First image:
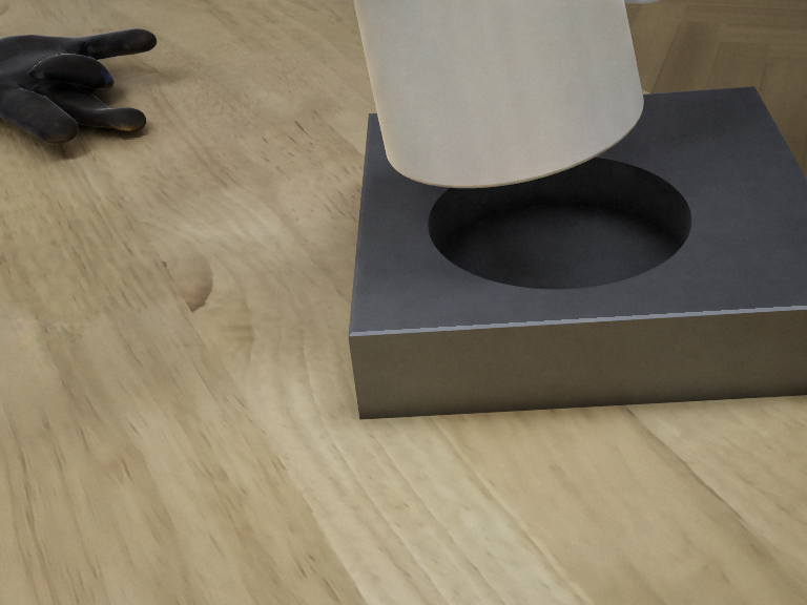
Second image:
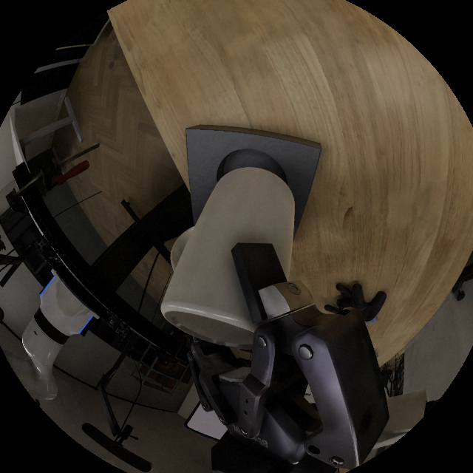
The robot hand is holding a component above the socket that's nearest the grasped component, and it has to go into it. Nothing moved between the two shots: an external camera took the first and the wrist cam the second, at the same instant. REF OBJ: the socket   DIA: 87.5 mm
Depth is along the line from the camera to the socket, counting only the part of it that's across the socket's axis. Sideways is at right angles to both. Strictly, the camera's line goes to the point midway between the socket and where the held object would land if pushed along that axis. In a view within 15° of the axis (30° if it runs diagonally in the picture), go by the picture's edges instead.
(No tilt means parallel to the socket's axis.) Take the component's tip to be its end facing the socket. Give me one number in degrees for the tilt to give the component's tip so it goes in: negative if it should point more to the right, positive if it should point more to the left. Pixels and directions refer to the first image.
+8.8°

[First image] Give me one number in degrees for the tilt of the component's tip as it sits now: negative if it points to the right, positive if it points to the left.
-8.8°

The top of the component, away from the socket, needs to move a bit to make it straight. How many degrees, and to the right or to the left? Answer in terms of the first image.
8.8° to the right

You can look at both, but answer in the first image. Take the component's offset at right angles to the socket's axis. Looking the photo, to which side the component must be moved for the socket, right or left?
Right

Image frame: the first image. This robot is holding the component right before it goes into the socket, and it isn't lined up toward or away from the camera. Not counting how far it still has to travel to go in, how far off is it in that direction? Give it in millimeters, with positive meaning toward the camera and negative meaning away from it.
-4.3 mm

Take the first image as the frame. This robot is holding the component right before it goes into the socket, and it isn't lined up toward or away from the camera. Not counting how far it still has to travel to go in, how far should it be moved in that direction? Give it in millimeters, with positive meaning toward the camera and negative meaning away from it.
+4.3 mm
